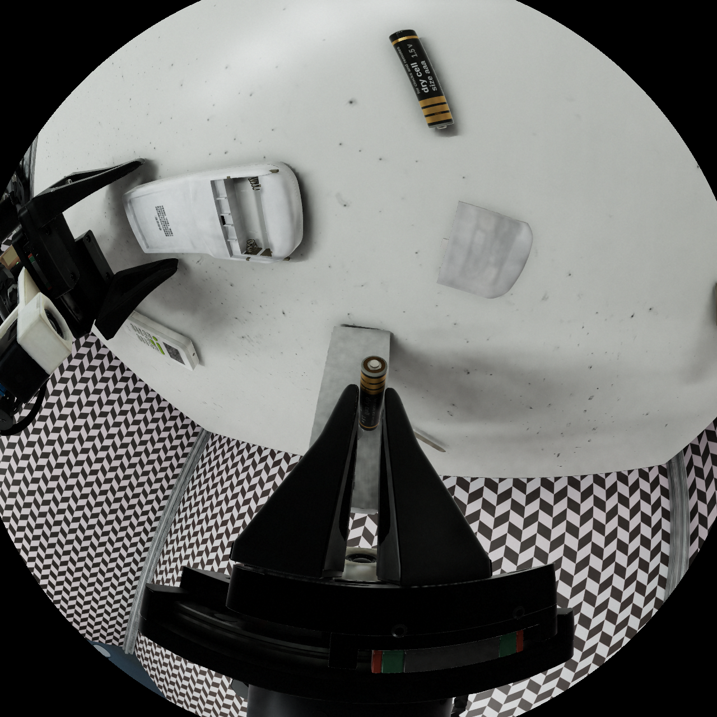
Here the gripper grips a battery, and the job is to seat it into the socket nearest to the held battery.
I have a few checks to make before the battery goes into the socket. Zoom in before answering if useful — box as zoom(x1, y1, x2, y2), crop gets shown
zoom(330, 370, 430, 470)
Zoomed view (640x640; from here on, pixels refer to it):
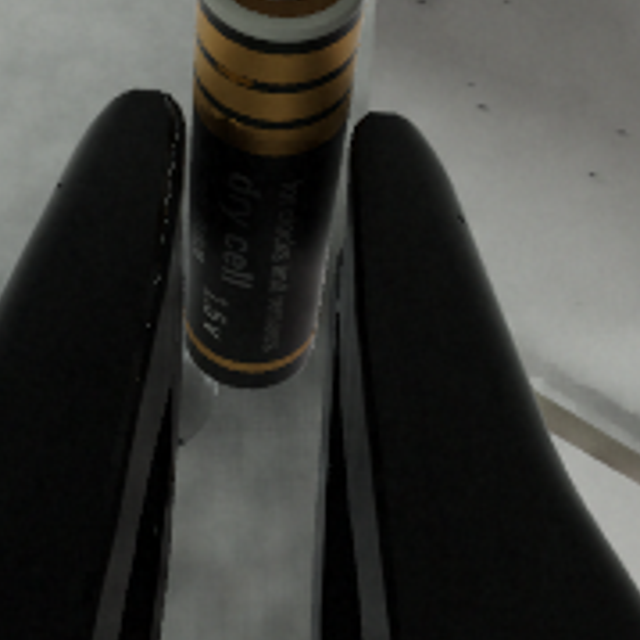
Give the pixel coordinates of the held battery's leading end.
(248,340)
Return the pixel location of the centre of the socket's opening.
(140,385)
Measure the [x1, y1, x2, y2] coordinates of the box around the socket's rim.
[64, 315, 216, 456]
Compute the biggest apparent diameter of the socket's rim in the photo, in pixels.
153 px
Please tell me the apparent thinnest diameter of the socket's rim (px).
140 px
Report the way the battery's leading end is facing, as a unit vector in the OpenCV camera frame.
[-0.02, 0.70, 0.71]
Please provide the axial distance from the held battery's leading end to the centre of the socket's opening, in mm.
5.5 mm
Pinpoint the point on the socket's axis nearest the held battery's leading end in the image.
(140,359)
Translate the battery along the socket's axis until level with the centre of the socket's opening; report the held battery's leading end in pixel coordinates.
(244,367)
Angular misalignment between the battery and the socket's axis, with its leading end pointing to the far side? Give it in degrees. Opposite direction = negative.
-8
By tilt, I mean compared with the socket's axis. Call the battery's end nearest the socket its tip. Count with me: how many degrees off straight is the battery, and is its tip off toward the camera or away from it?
8 degrees, toward the camera.
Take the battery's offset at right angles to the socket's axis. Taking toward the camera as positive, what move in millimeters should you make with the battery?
2.2 mm
